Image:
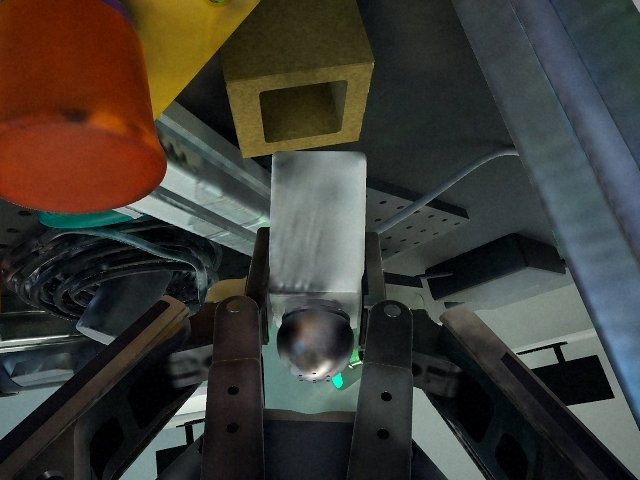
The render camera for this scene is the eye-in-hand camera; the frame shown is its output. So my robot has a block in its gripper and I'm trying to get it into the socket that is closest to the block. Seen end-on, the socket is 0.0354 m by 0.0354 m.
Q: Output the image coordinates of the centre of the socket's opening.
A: [303, 113]
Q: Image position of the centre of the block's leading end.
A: [319, 180]
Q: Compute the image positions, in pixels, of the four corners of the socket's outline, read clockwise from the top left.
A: [258, 91], [348, 79], [341, 132], [265, 143]
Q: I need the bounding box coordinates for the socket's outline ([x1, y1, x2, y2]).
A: [258, 79, 348, 143]
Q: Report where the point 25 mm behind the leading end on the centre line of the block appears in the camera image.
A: [318, 232]
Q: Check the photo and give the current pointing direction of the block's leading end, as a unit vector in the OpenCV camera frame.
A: [0.02, -0.83, 0.55]
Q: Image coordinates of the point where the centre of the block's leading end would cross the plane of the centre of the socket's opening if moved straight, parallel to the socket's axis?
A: [304, 113]
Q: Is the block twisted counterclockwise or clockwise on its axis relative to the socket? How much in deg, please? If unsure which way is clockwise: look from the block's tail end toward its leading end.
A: 2° counterclockwise
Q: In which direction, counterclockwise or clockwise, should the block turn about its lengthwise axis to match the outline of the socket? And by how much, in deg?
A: 2° clockwise
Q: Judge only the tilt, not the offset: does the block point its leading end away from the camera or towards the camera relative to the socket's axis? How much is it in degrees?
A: 14° away
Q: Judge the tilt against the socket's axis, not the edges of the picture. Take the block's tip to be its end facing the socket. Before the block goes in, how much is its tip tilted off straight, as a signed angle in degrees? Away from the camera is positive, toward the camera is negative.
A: +14°
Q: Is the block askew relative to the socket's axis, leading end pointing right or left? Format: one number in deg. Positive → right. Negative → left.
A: 11
